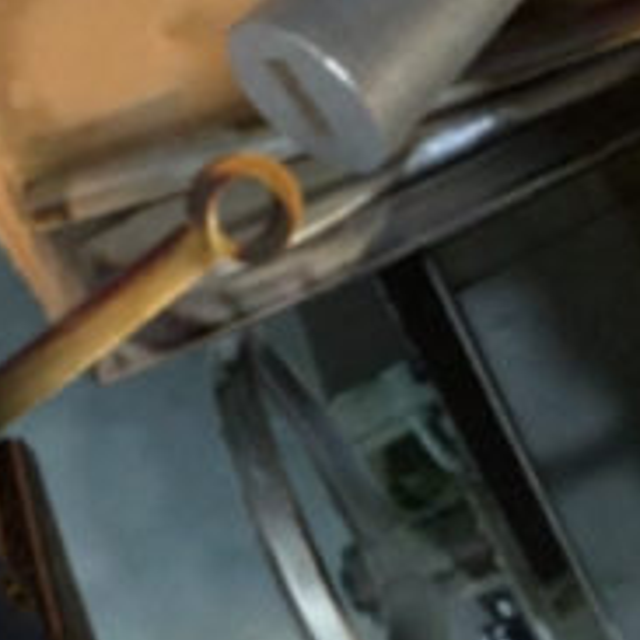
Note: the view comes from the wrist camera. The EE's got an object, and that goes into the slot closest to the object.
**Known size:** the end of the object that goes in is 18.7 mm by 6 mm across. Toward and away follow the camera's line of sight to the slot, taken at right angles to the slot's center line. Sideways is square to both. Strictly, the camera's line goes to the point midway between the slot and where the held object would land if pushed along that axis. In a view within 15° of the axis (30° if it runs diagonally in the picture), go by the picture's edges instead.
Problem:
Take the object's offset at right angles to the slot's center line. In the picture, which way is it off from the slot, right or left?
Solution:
right
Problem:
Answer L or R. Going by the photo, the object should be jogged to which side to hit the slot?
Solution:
L
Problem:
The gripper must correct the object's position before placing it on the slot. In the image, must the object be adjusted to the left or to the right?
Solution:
To the left
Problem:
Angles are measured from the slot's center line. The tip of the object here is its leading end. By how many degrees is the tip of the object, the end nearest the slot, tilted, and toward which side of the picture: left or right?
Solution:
7° to the right
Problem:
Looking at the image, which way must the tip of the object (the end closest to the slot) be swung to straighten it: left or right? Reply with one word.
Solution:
left
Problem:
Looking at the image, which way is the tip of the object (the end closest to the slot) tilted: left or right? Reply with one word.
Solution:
right
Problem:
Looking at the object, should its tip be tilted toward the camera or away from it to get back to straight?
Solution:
away
